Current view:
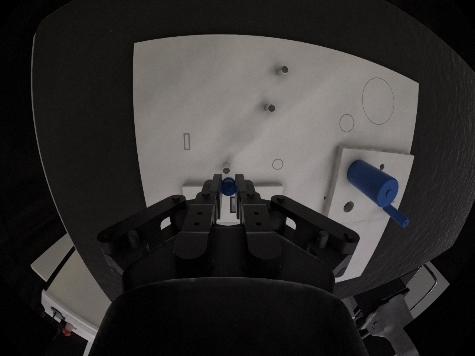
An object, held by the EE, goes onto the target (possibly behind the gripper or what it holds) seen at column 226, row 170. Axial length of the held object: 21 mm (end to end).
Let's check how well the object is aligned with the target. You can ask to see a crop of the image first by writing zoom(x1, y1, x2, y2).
zoom(180, 120, 280, 220)
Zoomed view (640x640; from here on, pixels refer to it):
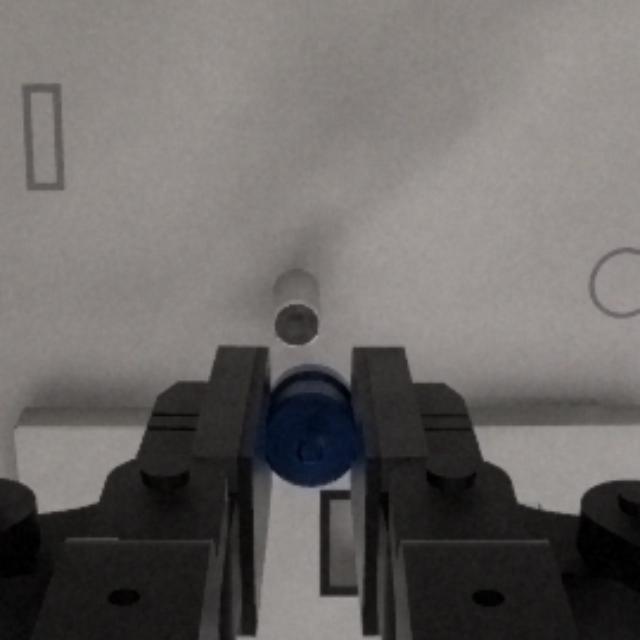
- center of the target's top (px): (296, 325)
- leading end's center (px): (311, 407)
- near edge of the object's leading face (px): (309, 362)
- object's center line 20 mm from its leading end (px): (310, 451)
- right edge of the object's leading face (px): (356, 405)
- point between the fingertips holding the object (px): (310, 436)
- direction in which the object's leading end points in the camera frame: [-0.04, -0.24, 0.97]
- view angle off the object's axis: 15°
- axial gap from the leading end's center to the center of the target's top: 27.9 mm
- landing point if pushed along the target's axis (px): (307, 334)

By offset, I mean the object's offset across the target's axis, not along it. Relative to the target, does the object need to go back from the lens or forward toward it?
Forward toward the lens, 1.6 mm.

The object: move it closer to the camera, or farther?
Closer

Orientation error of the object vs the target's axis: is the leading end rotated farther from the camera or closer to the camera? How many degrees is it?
farther, 9°

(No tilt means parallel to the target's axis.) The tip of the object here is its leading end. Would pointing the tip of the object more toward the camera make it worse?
No

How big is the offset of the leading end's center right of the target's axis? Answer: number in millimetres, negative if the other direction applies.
1.7

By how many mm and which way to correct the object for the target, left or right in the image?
1.7 mm left
